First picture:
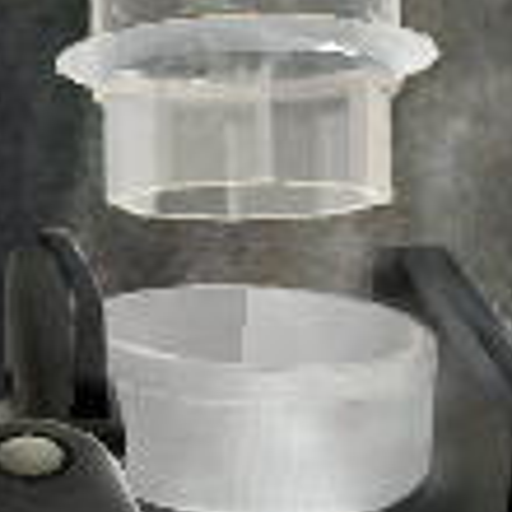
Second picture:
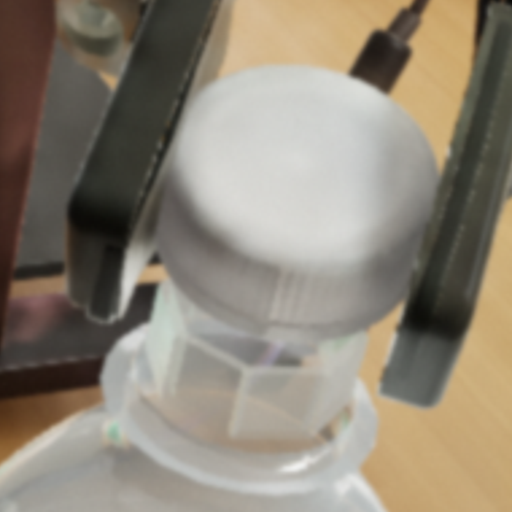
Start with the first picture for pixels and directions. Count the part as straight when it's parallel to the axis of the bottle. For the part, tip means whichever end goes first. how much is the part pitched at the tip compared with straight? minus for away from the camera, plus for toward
+18°
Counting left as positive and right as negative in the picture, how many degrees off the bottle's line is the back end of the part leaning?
4°
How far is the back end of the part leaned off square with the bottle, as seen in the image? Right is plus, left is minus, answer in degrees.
-4°
